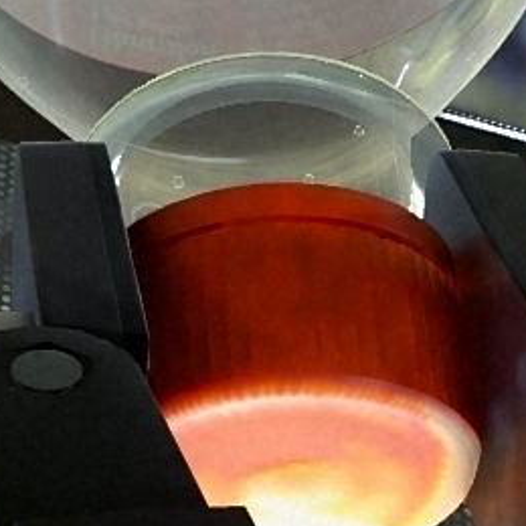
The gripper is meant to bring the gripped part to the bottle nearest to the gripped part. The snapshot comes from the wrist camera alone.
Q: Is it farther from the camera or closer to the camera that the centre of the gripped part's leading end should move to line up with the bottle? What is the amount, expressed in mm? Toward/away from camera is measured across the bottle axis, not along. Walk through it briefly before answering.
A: Leading end at [270, 291], bottle at [262, 215]
Gap along the axis ≈ 8.9 mm
Pushed straight on, it lands at [263, 212]
Its miss has a component of 2.3 px closer to the camera
Scale that way ≈ 8.65 px/mm
Offset = 2.3 / 8.65 = 0.3 mm
So: 0.3 mm farther
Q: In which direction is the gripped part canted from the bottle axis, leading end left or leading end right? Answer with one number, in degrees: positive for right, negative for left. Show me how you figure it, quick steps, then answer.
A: Leading end at [270, 291]
10 mm back along its center line: [280, 402]
If it were straight, that would be at [278, 387]
The difference has a component of 0.9 px right
At about 13.2 px/mm, that's 0.9 / 13.2 = 0.1 mm
Its tail end leans asin(0.1 / 10) = 1° that way, so its leading end points left
So: -1
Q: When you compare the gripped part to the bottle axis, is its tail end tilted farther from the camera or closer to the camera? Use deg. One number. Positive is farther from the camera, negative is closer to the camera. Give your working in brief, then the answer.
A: Leading end at [270, 291]
10 mm back along its center line: [280, 402]
If it were straight, that would be at [278, 387]
The difference has a component of 16.8 px farther from the camera
At about 8.8 px/mm, that's 16.8 / 8.8 = 1.9 mm
Its tail end leans asin(1.9 / 10) = 11° that way, so its leading end points closer to the camera
So: 11
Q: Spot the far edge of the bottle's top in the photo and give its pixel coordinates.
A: [274, 350]
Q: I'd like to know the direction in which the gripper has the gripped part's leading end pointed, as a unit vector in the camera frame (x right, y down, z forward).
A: [0.02, -0.73, 0.68]
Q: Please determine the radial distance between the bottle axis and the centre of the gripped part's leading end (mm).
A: 0.3
